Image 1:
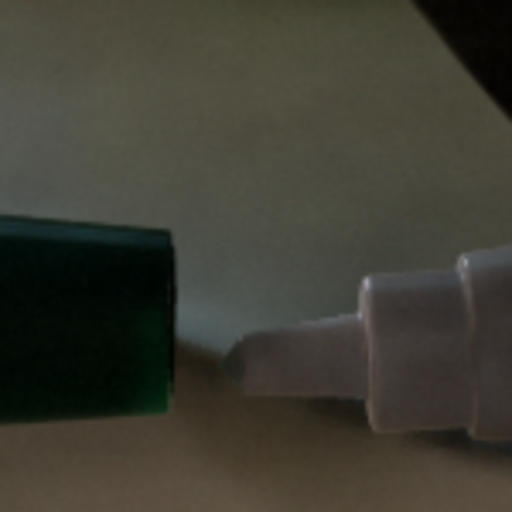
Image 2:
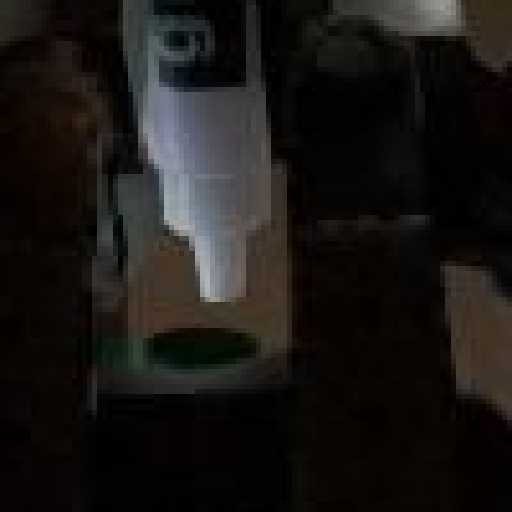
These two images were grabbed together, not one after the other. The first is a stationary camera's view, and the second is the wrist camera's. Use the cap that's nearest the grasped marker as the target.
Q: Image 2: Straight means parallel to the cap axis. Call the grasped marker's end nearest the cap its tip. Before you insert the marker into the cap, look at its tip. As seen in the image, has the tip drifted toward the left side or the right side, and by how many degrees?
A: The right side, 3.9 degrees

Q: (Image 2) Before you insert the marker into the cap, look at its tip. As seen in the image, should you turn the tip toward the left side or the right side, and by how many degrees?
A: The left side, 3.9 degrees

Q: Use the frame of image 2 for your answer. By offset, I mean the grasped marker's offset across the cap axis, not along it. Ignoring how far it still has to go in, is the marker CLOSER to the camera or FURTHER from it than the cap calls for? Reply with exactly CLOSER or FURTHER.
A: FURTHER

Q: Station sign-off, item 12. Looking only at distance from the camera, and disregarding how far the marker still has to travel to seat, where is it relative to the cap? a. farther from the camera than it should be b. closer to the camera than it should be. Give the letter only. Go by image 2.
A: a

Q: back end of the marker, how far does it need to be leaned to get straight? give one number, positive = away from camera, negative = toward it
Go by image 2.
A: +3.8°
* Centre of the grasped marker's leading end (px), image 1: (218, 366)
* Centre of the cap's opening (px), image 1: (172, 322)
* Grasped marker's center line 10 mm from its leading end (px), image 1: (341, 357)
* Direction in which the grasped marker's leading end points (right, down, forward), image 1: [-1.00, 0.07, 0.05]
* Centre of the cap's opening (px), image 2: (201, 345)
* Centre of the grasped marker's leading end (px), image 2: (223, 309)
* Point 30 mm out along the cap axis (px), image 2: (205, 110)
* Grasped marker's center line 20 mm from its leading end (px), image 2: (214, 158)
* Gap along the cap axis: 3.9 mm
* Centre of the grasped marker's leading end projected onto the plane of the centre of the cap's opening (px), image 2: (222, 338)
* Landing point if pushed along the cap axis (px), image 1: (170, 365)
